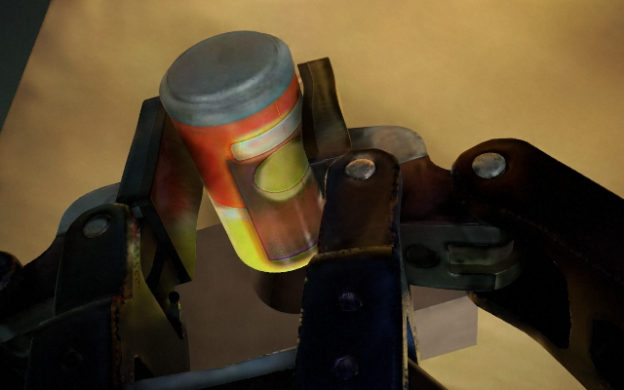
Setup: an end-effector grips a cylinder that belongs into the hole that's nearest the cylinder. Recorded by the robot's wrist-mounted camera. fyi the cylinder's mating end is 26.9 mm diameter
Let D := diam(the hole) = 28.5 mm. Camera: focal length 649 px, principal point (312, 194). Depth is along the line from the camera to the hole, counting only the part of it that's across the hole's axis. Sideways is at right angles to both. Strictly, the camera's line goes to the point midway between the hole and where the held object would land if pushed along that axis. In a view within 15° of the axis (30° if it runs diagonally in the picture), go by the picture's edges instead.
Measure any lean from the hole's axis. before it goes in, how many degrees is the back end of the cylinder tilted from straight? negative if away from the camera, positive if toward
-11°
